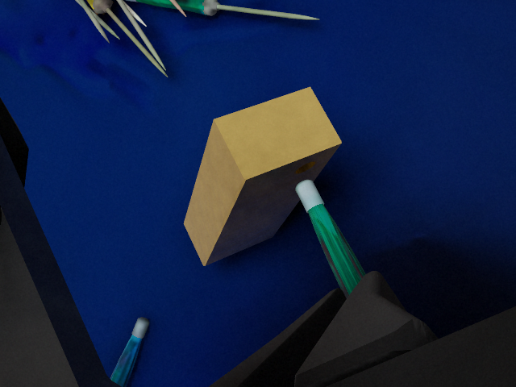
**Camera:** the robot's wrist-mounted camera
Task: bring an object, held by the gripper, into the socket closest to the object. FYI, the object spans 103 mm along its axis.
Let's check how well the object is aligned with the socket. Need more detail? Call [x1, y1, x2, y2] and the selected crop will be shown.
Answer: [200, 120, 360, 280]
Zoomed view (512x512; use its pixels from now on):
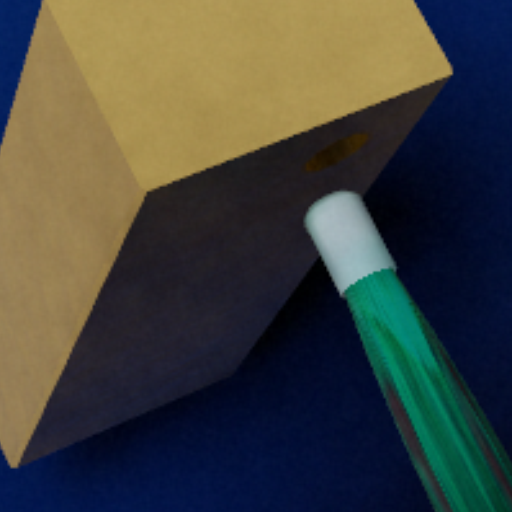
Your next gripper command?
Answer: Move the object 2.7 mm to the right and 9.6 mm away from the viewer. Then push it straight in.
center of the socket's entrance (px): (336, 152)
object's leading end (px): (326, 199)
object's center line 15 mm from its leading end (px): (404, 351)
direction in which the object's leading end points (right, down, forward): [-0.42, -0.86, 0.29]
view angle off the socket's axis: 75°
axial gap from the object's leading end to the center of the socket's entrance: 5.9 mm
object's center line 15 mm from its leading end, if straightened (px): (407, 351)
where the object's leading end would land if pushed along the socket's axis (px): (295, 142)
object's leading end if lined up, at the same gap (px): (365, 207)
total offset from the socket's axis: 10.0 mm
